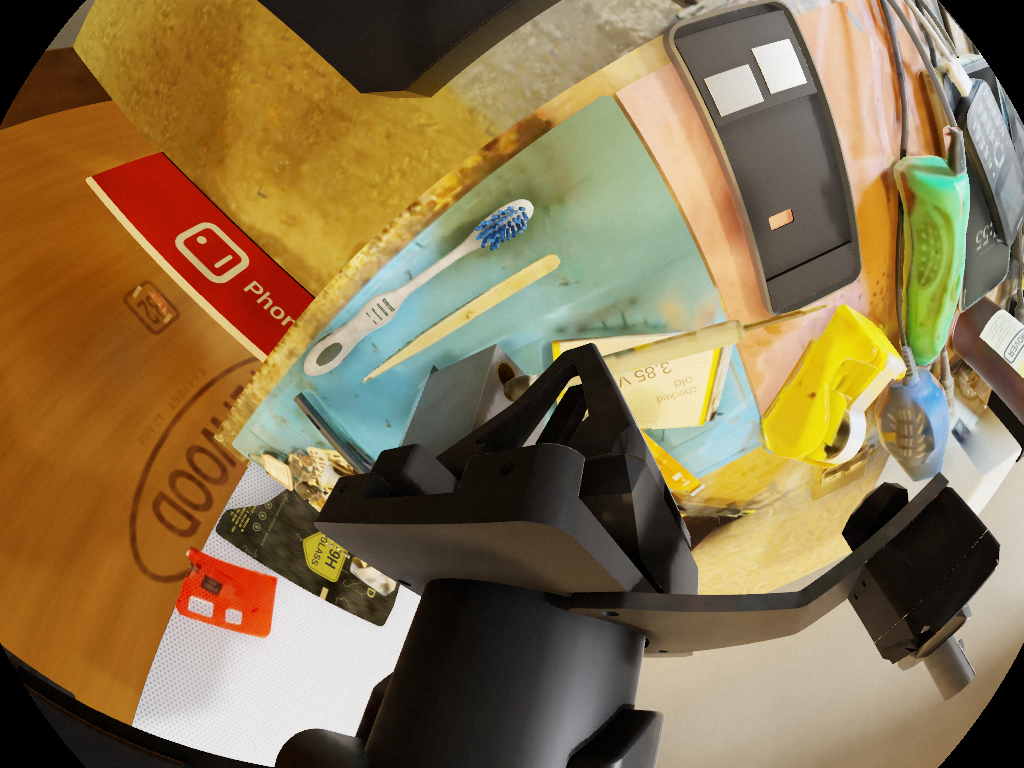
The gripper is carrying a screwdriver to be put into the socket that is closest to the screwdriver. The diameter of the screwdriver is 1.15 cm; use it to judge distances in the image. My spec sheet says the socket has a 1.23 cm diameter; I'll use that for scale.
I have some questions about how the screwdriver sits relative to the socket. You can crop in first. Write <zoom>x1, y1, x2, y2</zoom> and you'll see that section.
<zoom>460, 360, 560, 460</zoom>
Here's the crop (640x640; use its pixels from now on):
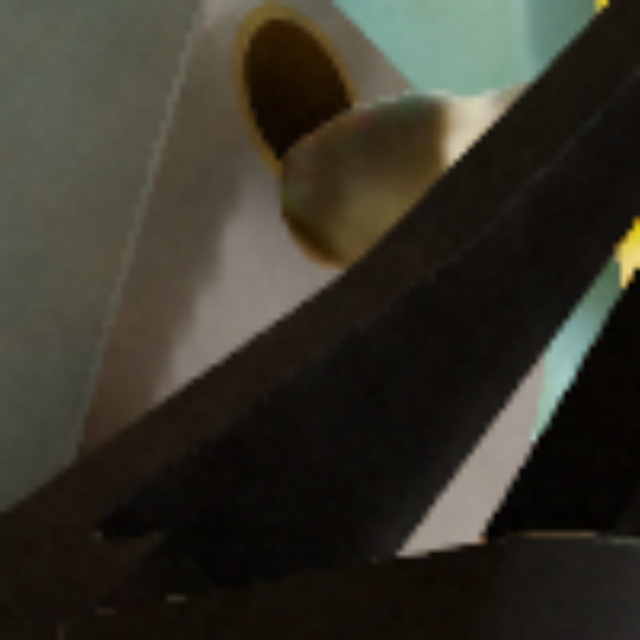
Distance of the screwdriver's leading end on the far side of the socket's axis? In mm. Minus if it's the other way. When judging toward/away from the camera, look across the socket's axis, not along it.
-4
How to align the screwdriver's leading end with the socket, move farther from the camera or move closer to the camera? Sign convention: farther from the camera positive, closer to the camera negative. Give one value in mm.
4
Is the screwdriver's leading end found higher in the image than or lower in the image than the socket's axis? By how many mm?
7 mm lower
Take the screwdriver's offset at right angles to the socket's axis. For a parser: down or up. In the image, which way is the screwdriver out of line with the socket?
down
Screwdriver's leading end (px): x=318, y=204
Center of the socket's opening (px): x=301, y=102
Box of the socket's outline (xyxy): [244, 19, 355, 186]
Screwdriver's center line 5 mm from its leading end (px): x=377, y=189
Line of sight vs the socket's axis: 57 degrees
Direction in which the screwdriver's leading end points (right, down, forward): [-0.80, 0.22, 0.56]
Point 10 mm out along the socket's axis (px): x=415, y=57
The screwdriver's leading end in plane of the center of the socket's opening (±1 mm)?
Yes
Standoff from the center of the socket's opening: 1 mm
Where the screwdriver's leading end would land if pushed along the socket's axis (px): x=310, y=207
